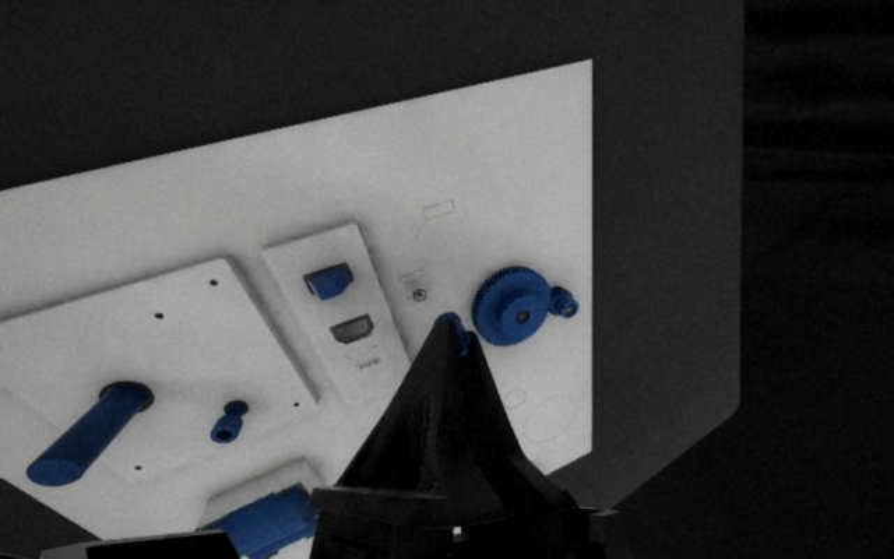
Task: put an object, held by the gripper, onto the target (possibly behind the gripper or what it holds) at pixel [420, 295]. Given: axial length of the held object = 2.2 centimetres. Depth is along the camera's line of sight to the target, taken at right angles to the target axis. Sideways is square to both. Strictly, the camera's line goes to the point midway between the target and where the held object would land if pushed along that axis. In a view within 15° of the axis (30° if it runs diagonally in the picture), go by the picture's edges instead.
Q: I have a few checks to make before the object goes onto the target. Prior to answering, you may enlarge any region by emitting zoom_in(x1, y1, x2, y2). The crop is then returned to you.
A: zoom_in(370, 260, 510, 400)
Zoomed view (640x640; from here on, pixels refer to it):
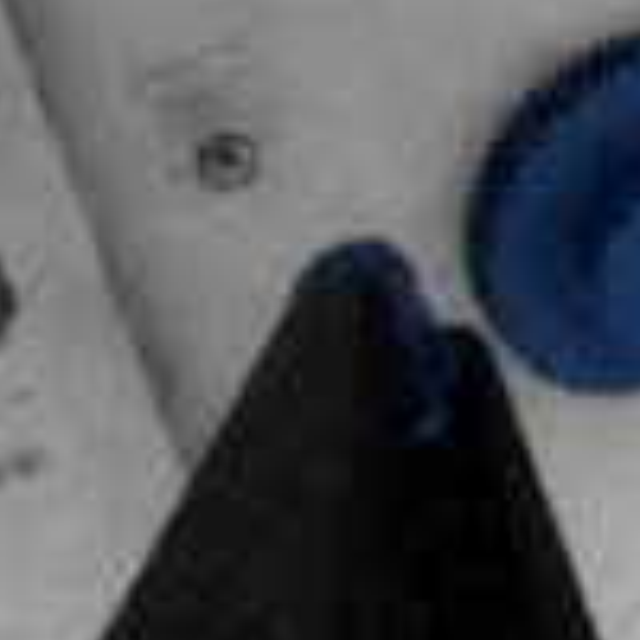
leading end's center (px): (347, 287)
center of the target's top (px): (228, 164)
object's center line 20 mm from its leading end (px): (422, 410)
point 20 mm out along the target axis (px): (266, 234)
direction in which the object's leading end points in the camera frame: [-0.38, -0.50, 0.77]
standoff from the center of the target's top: 29.2 mm
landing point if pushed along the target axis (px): (282, 179)
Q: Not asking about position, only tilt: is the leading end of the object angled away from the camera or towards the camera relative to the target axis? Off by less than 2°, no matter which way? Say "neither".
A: towards
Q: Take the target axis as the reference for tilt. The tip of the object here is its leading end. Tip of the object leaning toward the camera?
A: Yes
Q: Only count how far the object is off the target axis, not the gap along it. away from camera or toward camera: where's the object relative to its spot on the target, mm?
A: away from camera, 6.0 mm
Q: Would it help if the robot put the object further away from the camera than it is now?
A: No
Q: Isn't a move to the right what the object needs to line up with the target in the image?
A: No
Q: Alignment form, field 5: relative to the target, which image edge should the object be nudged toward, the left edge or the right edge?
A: Left edge
